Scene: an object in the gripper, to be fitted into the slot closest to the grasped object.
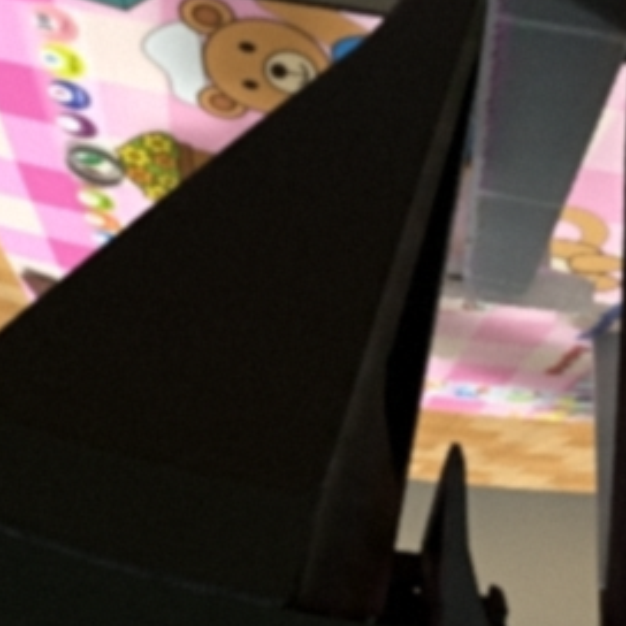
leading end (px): [494, 289]
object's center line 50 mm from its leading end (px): [505, 240]
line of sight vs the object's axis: 14°
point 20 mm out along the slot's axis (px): [492, 291]
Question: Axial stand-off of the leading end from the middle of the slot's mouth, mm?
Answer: Can't tell exactly when looking along the axis: roughly 0 to 13 mm. A look from the side would settle it.
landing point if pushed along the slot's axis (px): [492, 288]
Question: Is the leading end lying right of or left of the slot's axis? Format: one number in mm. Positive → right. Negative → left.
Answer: 4.2
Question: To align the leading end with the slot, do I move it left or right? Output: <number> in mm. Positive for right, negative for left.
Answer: -4.2
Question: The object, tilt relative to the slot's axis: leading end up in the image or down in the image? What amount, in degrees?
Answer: down, 19°
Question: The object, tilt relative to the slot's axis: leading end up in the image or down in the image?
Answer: down
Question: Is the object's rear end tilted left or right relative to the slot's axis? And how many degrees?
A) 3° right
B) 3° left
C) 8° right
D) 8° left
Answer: D
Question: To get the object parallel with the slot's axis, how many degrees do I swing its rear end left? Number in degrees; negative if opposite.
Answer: -8
